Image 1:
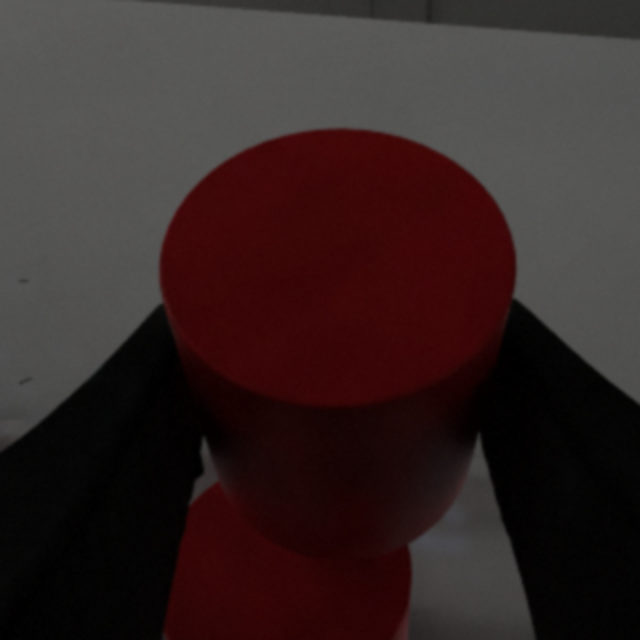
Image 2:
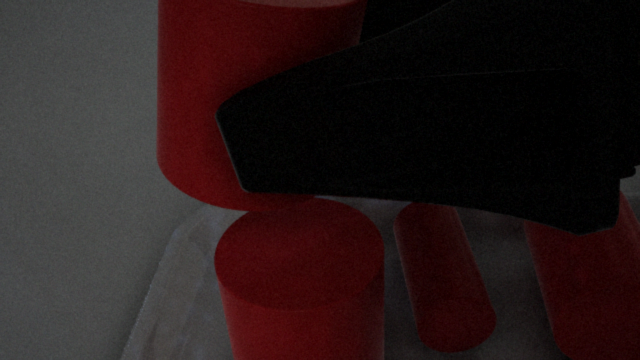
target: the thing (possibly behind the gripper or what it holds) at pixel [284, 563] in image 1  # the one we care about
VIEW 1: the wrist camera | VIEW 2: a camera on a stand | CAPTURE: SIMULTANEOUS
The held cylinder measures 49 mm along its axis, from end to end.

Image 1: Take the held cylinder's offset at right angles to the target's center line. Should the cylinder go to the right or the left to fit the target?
It should go to the left.

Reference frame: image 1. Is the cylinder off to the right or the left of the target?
It's off to the right.

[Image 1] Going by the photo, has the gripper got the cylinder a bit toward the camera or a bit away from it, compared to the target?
A bit away from the camera, 11 mm.

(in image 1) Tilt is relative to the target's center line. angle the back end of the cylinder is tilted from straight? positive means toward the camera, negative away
+12°
